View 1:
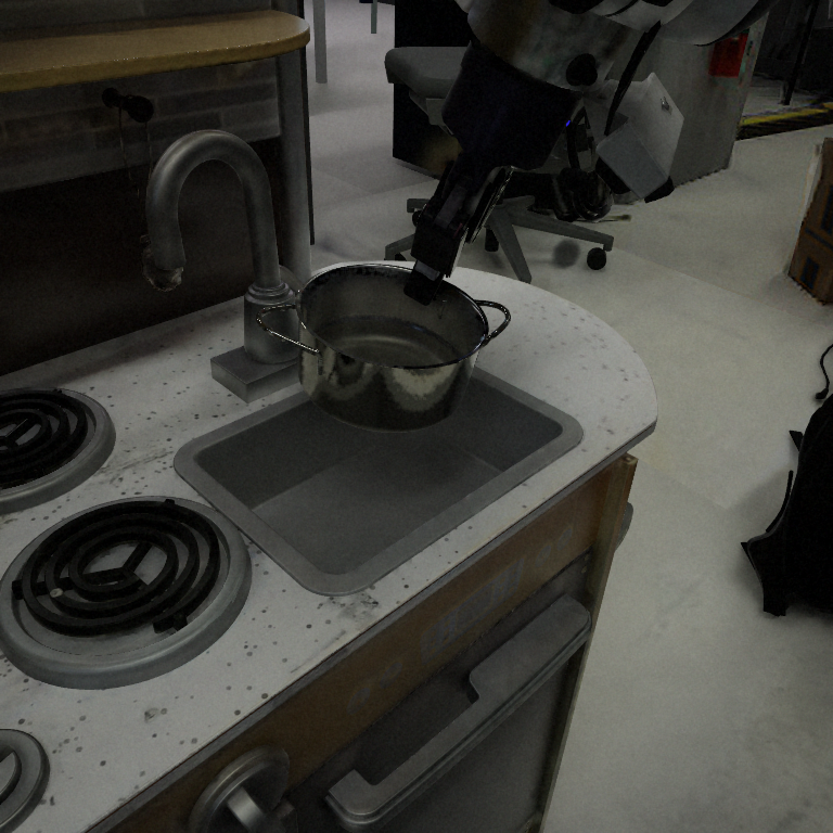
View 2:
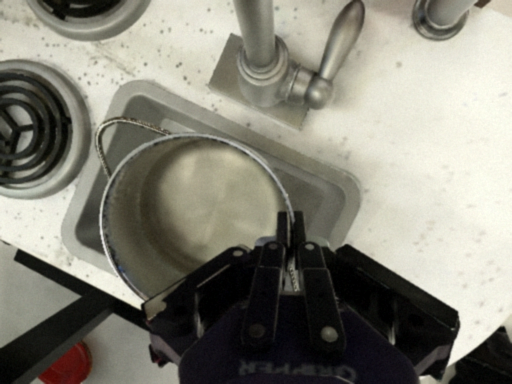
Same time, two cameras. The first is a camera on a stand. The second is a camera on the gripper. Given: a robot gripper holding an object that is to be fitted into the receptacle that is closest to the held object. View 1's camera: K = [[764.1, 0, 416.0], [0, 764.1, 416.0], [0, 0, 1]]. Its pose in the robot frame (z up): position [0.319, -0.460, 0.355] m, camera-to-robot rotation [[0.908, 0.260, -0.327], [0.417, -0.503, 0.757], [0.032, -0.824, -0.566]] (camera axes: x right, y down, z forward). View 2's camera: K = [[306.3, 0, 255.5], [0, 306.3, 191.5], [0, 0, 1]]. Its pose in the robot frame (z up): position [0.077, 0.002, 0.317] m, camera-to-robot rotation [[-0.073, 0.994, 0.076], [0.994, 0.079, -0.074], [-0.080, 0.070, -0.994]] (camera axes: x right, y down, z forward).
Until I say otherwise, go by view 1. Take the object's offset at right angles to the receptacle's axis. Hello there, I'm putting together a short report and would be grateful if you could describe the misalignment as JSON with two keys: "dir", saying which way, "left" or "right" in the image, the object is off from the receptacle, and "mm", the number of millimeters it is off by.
{"dir": "left", "mm": 5}
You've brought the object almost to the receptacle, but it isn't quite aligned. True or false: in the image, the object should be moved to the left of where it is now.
False
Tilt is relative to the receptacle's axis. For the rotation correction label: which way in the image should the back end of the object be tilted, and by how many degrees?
Left, 7°
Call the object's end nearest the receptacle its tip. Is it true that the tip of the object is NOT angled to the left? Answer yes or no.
no
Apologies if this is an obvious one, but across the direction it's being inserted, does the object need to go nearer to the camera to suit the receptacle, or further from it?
nearer
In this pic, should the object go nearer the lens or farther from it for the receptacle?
Nearer
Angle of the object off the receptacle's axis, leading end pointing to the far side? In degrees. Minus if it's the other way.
4
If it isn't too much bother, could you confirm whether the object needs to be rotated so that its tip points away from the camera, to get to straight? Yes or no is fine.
No
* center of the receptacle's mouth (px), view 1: [386, 440]
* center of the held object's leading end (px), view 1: [381, 385]
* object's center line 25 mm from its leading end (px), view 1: [385, 356]
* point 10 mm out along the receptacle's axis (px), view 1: [387, 429]
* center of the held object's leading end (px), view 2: [216, 208]
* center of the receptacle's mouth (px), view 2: [205, 216]
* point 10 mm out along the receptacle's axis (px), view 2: [202, 218]
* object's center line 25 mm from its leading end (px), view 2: [209, 217]
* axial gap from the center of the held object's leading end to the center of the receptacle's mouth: 33 mm
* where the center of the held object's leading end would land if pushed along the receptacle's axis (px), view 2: [224, 203]
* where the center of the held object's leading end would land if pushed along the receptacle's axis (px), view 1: [380, 423]
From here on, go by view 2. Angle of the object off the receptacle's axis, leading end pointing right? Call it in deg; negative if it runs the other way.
1
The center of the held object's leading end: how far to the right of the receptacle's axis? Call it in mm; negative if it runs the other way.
18
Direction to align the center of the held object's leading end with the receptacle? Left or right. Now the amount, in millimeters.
18 mm left
